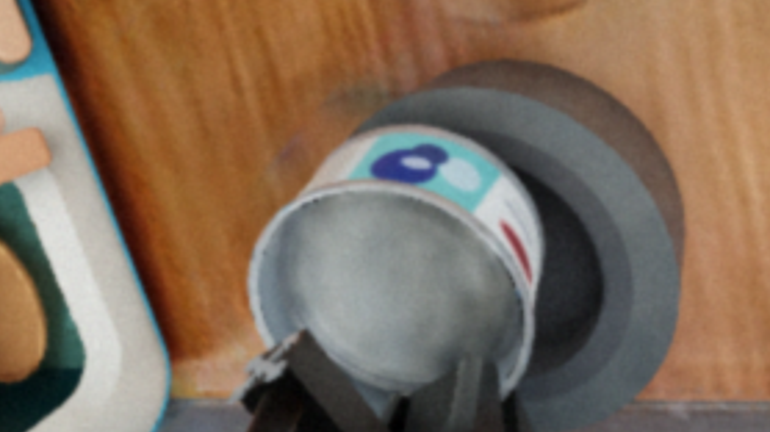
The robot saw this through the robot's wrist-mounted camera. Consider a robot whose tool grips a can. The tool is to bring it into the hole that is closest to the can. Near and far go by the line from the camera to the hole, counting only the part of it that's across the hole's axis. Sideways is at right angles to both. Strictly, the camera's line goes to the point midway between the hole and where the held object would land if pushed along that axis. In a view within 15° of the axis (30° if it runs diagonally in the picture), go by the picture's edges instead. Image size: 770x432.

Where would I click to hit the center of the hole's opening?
[479, 271]
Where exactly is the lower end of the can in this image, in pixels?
[421, 237]
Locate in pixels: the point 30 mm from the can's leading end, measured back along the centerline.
[388, 309]
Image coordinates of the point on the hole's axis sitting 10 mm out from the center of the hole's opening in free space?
[467, 290]
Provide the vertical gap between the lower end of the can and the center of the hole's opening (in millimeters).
8 mm
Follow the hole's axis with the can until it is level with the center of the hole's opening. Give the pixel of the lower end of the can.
[432, 224]
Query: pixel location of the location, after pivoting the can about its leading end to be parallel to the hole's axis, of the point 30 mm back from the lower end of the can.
[367, 297]
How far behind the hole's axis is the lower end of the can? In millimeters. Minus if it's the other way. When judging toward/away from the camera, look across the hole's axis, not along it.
-3
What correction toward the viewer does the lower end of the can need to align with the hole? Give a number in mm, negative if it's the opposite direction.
-3
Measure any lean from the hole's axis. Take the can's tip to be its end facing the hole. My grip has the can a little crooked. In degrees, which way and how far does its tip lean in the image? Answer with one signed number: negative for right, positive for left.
10°
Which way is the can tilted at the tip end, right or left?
Left
